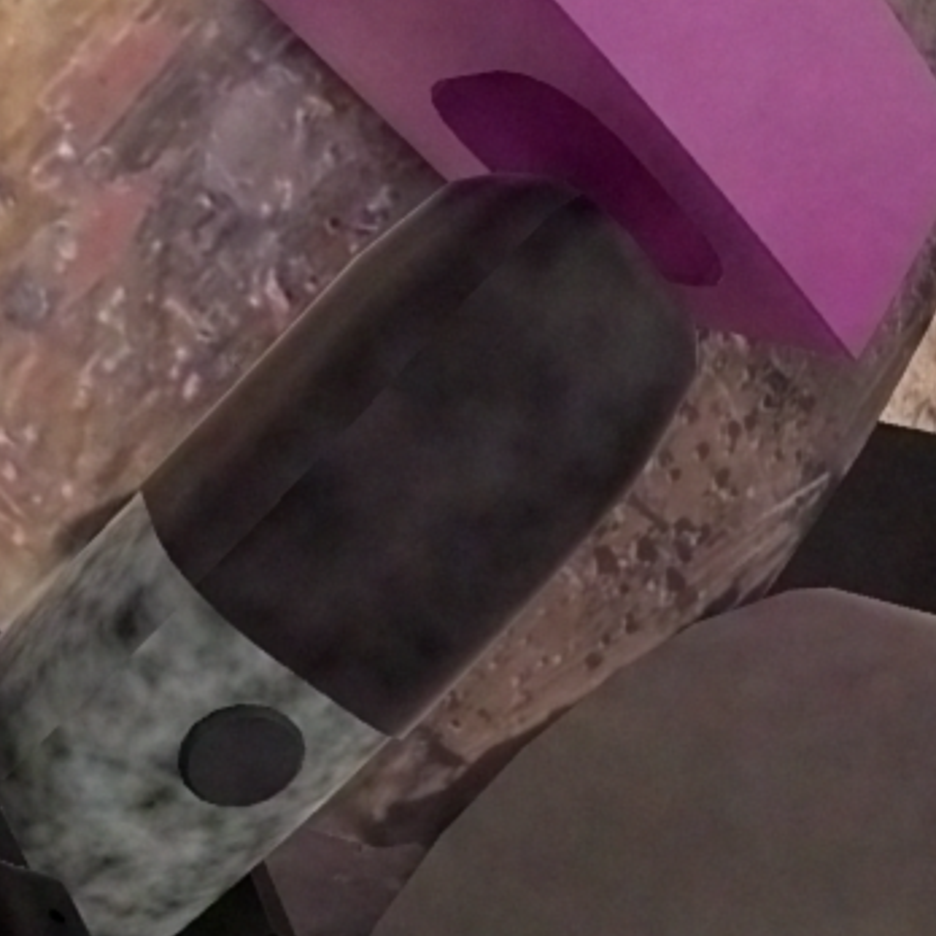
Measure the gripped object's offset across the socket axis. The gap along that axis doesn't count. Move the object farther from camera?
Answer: Yes

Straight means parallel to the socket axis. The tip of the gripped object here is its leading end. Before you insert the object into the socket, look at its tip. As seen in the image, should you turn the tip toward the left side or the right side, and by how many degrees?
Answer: The left side, 3.6 degrees

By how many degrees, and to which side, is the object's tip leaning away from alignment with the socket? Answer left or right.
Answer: 3.6 degrees, right

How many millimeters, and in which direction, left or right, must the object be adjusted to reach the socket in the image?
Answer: 11.2 mm, left

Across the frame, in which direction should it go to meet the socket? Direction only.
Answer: left
